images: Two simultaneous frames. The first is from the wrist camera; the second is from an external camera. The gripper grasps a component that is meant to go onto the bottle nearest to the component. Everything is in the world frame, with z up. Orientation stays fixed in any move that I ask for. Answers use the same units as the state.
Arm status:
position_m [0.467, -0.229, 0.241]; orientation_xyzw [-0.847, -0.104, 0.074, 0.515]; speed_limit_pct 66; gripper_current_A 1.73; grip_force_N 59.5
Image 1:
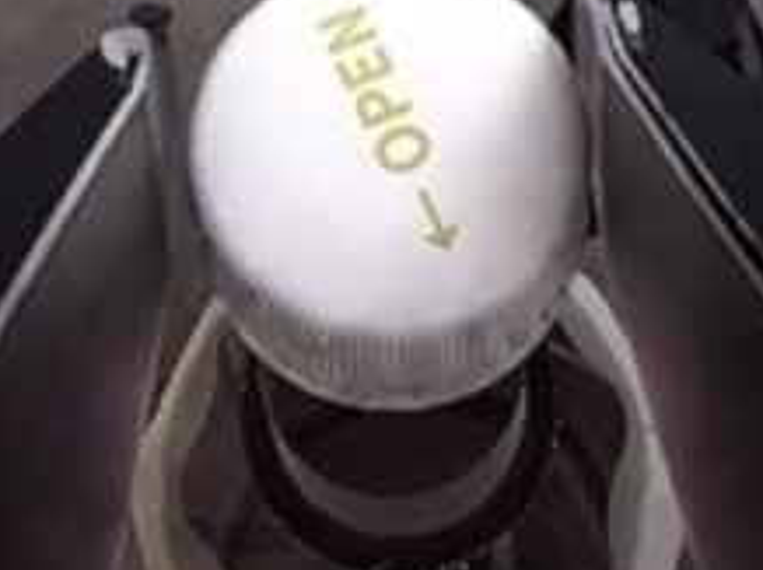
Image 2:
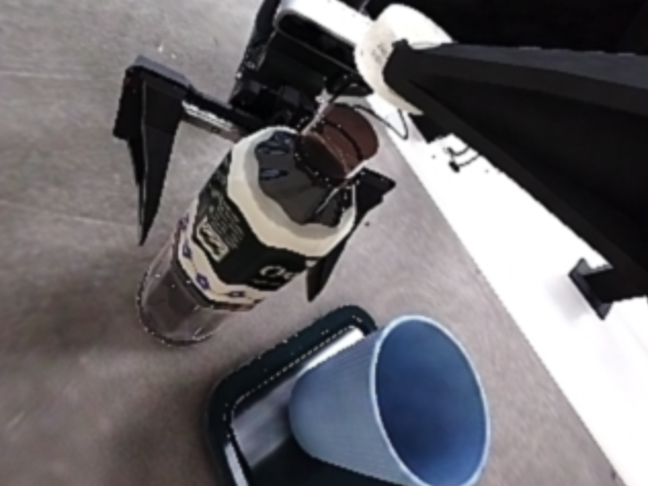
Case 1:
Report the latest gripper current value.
1.73 A
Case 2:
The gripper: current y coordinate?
-0.229
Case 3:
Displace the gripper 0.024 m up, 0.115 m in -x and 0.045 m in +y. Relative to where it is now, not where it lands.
[-0.115, 0.045, 0.024]
